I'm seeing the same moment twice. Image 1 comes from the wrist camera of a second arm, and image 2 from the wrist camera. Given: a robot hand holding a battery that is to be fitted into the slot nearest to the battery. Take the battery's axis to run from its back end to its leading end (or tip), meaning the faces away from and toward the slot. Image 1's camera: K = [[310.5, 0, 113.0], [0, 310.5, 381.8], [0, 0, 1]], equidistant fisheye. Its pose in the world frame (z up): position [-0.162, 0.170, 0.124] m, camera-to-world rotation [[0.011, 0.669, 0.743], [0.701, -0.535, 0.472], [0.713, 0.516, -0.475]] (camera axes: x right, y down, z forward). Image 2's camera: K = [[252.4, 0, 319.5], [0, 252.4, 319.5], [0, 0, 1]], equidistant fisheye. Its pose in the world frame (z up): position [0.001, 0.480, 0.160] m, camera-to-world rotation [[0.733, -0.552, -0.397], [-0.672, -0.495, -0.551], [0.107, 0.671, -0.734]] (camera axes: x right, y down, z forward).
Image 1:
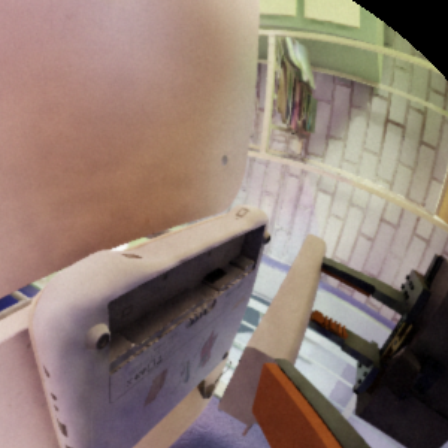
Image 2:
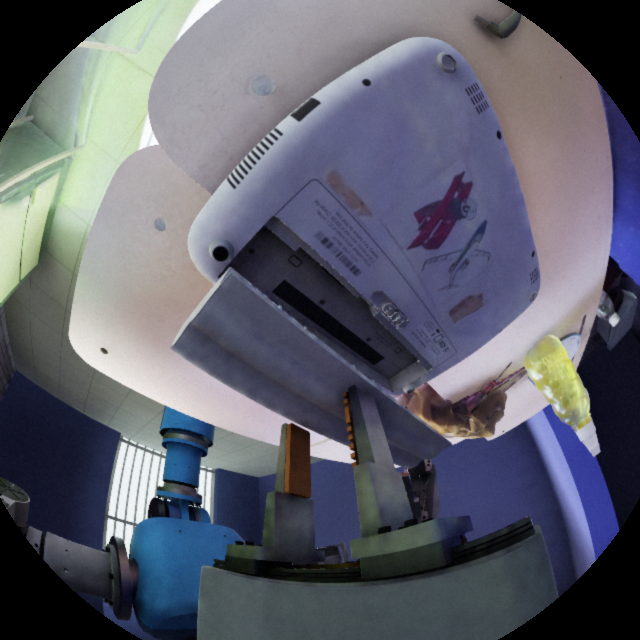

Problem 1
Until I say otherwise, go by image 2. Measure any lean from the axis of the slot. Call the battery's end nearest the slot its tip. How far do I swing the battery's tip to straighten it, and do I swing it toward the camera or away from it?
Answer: 8°, toward the camera
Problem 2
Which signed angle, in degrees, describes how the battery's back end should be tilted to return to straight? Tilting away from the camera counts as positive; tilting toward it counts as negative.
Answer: +8°
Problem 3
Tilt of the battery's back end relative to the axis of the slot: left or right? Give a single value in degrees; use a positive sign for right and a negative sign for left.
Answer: 0
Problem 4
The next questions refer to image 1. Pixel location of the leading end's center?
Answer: (281, 290)
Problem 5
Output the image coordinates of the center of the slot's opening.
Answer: (208, 278)
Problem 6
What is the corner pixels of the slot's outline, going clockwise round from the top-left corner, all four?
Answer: (106, 301), (265, 223), (254, 269), (108, 376)
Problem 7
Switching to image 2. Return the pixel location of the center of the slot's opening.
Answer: (356, 335)
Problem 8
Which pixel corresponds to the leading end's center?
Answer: (350, 400)
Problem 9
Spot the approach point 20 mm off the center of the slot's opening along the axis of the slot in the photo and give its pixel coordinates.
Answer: (362, 356)
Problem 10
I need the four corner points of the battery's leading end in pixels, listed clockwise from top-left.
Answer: (230, 265), (437, 430), (398, 450), (183, 324)
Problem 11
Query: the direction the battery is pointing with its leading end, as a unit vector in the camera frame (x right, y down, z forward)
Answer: [-0.07, -0.57, 0.82]
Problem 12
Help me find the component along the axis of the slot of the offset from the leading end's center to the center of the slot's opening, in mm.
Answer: 51.2 mm
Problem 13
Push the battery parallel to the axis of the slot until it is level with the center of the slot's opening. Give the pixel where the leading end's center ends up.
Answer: (337, 339)
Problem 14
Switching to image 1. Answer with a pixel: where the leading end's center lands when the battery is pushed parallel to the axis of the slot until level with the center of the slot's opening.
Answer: (216, 260)
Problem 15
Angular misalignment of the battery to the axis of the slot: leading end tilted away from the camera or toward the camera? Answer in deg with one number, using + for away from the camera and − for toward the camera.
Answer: -8
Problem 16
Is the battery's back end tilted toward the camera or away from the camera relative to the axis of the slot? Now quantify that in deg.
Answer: Away, 8°
